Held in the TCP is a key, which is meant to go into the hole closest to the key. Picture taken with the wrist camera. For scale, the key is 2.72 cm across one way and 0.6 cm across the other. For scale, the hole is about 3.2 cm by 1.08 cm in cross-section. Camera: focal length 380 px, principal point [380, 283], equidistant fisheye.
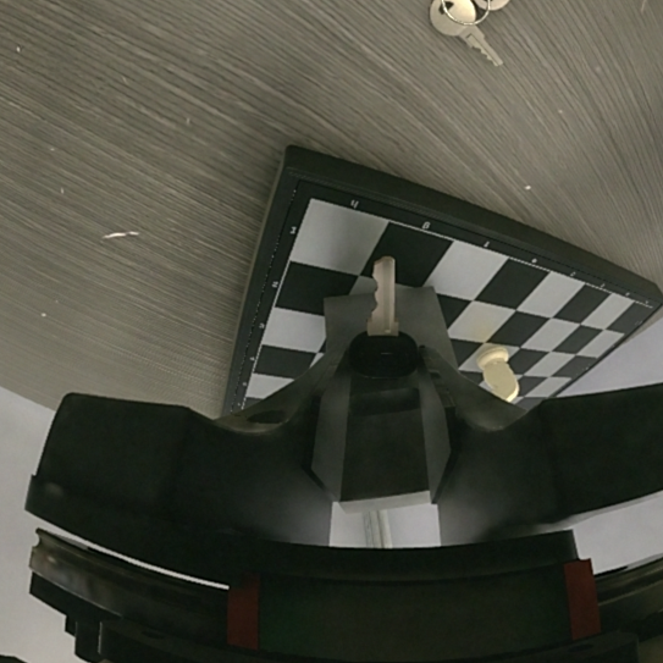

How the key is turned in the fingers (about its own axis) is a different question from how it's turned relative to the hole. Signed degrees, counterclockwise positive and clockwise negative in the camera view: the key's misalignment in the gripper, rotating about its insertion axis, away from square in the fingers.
-2°
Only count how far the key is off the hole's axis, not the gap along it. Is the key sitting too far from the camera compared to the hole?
Yes
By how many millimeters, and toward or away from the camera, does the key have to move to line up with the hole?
8 mm toward the camera.
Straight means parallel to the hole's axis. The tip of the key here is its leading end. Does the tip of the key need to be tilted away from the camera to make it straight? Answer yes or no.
yes
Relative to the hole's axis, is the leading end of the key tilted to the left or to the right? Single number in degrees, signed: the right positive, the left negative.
0
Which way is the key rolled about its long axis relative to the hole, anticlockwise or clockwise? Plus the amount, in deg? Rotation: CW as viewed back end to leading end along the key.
10° clockwise
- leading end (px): [383, 375]
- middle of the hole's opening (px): [385, 402]
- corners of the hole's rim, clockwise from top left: [346, 395], [419, 386], [424, 408], [348, 417]
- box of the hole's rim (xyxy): [346, 386, 424, 417]
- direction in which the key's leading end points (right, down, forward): [0.02, 0.71, 0.71]
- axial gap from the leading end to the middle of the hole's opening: 9 mm
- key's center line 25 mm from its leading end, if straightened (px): [383, 341]
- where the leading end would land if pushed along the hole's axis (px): [384, 385]
